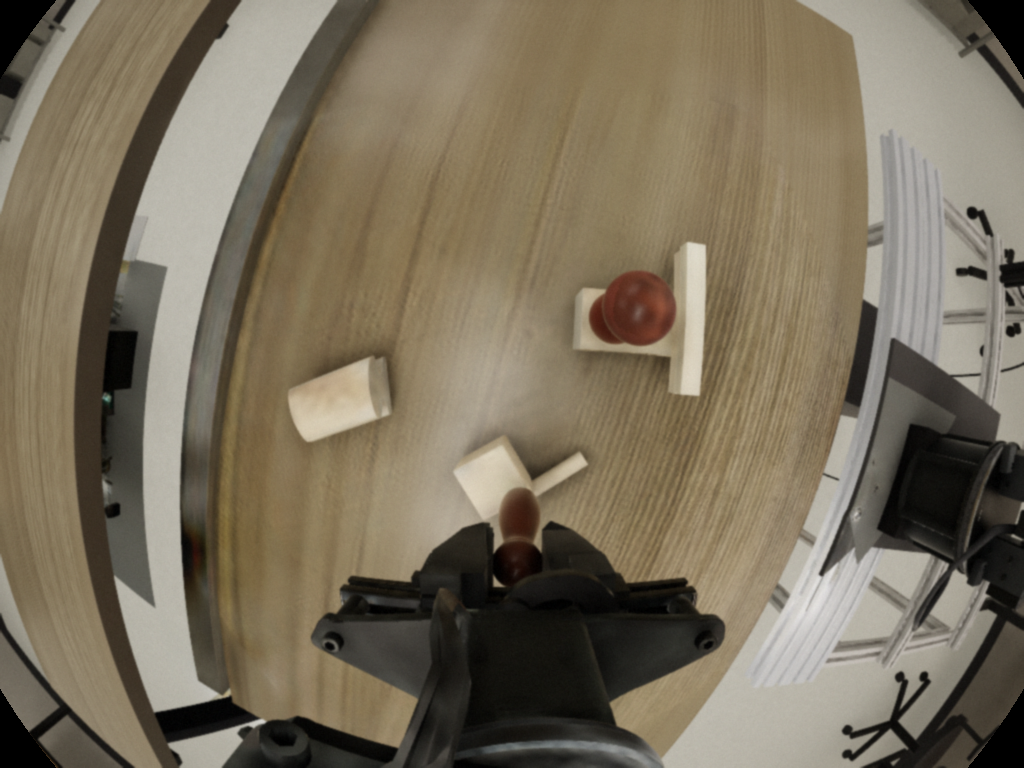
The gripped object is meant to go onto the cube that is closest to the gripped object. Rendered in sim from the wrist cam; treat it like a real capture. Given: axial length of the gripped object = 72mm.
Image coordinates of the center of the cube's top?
(492, 484)
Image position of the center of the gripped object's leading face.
(520, 503)
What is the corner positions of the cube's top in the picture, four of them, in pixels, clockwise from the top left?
(452, 472), (502, 444), (533, 495), (483, 521)
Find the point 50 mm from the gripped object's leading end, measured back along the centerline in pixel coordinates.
(518, 548)
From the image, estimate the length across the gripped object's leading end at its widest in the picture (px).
36 px
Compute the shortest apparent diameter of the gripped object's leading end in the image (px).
33 px
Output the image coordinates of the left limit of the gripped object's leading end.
(502, 501)
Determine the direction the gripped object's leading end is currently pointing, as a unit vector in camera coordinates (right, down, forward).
[0.03, -0.06, 1.00]
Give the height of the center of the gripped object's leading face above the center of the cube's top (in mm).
3.3 mm
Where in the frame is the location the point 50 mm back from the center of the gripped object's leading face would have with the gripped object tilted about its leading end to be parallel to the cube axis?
(518, 549)
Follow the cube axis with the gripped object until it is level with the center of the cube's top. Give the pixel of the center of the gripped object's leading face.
(520, 500)
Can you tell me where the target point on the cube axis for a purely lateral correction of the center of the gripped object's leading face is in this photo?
(492, 486)
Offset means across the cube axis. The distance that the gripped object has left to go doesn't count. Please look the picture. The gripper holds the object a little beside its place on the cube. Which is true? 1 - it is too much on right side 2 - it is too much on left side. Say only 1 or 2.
1
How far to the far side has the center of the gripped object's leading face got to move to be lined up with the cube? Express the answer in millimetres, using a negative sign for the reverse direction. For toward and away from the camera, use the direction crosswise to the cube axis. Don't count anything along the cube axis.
-6.9
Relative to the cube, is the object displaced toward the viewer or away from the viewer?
Away from the viewer
